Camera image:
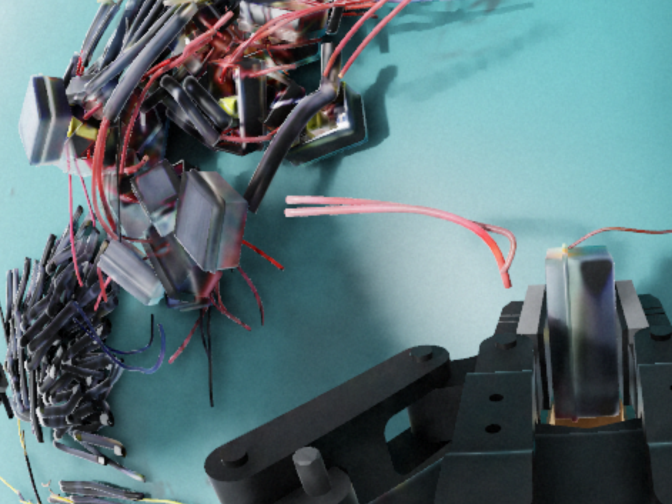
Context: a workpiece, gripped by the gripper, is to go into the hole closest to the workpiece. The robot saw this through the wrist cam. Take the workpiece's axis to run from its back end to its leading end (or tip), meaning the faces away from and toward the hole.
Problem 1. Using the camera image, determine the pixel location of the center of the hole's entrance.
(586,424)
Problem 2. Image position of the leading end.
(585,405)
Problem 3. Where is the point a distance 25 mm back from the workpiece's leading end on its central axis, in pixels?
(580,326)
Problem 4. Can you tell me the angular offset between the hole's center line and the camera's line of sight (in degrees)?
60 deg
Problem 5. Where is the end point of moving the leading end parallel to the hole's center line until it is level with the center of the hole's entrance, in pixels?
(586,415)
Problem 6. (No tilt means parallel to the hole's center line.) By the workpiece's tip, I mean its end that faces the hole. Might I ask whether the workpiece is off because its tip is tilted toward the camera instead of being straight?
Yes
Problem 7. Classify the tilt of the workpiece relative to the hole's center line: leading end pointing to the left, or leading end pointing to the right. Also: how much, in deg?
0 deg
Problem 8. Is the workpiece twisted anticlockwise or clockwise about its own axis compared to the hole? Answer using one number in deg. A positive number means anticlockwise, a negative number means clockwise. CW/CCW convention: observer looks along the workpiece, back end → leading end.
3
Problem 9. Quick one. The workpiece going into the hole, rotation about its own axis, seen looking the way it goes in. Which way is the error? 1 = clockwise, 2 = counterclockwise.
2
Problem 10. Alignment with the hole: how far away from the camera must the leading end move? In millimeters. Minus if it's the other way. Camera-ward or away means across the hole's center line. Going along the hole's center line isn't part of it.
-5.4
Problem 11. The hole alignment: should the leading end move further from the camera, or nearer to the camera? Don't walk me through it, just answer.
Nearer
